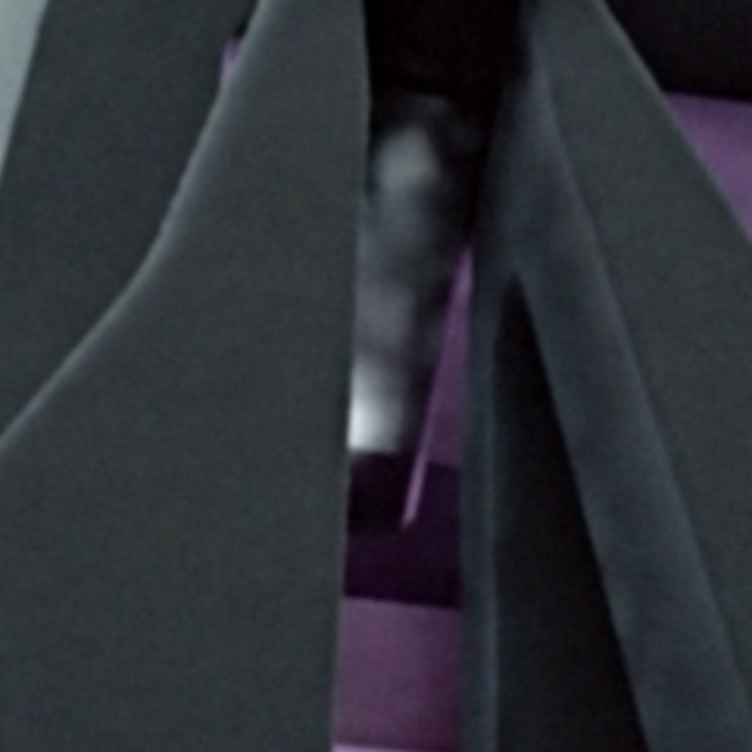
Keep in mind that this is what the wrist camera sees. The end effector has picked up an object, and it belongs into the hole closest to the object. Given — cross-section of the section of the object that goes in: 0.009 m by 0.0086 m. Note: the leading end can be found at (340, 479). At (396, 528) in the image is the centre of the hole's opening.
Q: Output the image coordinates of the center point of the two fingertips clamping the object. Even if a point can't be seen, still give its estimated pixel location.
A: (419, 36)

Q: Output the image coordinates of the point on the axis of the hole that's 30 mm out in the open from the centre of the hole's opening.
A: (488, 62)

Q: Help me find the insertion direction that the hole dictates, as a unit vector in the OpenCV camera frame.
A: [-0.14, 0.92, 0.38]

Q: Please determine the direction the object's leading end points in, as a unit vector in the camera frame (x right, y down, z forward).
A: [-0.13, 0.85, 0.51]

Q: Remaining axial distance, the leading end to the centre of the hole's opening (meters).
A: 0.001 m

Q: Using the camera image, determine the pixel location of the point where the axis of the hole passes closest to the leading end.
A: (400, 510)

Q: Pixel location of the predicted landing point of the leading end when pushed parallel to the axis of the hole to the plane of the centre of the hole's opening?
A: (336, 497)

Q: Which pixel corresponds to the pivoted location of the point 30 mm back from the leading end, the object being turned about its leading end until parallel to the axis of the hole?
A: (426, 13)

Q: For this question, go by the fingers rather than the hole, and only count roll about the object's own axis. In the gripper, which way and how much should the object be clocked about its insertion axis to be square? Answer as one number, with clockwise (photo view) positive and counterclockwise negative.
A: -6°

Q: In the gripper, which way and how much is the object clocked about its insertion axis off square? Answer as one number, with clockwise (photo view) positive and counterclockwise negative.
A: 6°

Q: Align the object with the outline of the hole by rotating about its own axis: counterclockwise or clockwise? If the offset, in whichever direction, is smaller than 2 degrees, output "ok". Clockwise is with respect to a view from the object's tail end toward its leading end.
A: Counterclockwise

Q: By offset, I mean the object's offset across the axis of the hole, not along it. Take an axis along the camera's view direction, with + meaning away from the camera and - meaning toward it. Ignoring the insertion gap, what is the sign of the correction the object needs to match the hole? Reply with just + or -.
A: -

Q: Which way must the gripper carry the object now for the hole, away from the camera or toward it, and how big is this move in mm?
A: Toward the camera, 2 mm.

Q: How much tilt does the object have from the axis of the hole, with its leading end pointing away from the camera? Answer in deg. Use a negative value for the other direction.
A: 9

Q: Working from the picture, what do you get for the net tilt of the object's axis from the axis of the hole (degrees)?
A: 9 degrees
